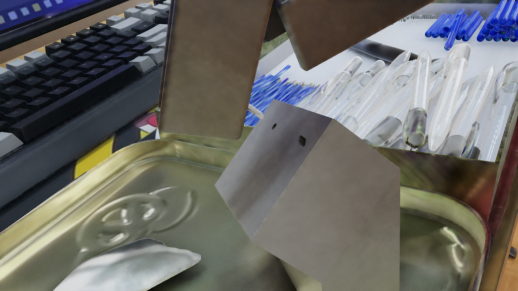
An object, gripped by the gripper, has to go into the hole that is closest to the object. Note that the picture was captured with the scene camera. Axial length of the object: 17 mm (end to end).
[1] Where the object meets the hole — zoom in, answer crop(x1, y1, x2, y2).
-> crop(230, 70, 340, 180)
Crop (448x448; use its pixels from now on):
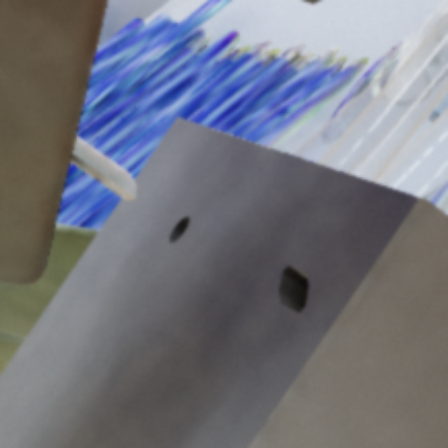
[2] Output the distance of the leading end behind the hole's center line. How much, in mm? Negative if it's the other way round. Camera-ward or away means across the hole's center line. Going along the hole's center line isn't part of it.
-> 1
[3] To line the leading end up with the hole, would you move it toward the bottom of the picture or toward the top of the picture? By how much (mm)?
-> Up, 1 mm
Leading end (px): [132, 190]
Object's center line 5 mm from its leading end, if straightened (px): [84, 156]
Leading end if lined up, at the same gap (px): [143, 182]
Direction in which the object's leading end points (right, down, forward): [0.78, 0.53, 0.32]
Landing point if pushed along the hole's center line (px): [281, 295]
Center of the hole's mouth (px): [293, 288]
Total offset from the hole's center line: 2 mm
